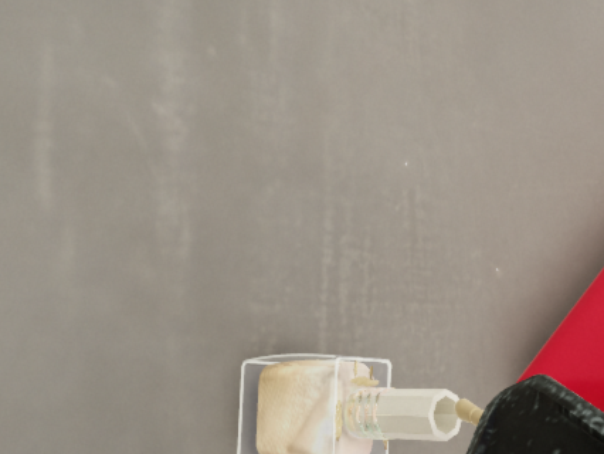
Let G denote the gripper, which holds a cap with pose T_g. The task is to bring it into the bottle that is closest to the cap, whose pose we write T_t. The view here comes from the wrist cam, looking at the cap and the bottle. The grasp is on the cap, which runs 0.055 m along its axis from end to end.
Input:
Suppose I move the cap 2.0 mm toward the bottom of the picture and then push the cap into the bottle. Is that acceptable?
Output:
Not yet. Swing the cap's tail end 13 deg toward the top of the picture and 24 deg further from the camera, pivoting on its leading end. Then make that move, and guide it straight in.
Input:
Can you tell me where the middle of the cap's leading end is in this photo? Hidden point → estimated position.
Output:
(457, 406)
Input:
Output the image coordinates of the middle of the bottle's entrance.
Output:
(446, 415)
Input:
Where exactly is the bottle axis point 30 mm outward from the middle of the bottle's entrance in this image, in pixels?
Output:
(558, 417)
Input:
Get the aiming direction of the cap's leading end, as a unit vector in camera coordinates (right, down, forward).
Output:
[-0.41, -0.12, 0.91]
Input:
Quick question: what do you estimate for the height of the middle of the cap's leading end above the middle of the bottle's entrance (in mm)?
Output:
3.2 mm
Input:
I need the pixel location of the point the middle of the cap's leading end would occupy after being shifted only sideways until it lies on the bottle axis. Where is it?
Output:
(457, 415)
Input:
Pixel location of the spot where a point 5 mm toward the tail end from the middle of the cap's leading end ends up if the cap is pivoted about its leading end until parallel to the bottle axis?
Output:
(475, 406)
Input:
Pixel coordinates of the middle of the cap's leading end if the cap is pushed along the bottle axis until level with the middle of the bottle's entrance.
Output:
(446, 406)
